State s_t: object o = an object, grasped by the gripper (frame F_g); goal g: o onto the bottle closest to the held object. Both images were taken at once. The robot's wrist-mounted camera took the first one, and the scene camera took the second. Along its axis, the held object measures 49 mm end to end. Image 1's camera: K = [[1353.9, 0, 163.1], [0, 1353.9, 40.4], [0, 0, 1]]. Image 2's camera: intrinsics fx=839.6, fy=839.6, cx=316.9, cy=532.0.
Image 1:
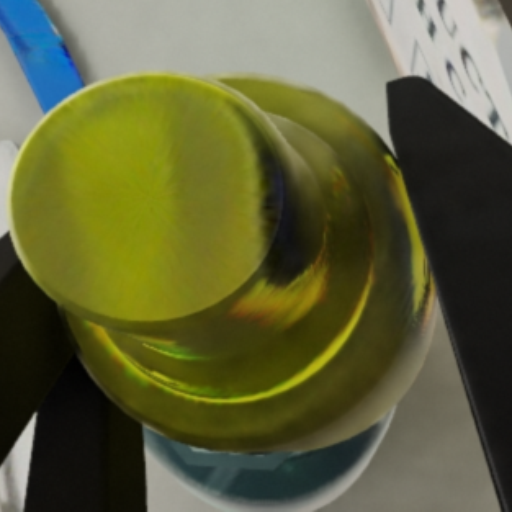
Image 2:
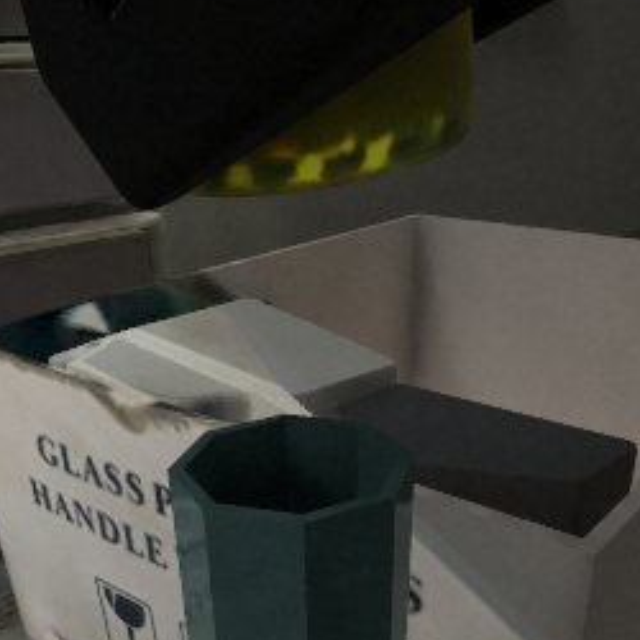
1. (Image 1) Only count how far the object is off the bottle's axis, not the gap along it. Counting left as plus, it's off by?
-5.2 mm
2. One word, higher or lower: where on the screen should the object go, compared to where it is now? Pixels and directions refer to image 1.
lower
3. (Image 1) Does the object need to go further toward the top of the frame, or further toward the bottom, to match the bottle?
Further toward the bottom
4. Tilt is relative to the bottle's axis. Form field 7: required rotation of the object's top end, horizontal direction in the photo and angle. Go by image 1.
Right, 8°
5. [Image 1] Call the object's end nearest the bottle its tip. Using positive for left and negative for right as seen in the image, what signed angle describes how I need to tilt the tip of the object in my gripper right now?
8°
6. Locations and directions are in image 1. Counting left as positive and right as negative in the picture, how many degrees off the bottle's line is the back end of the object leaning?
8°
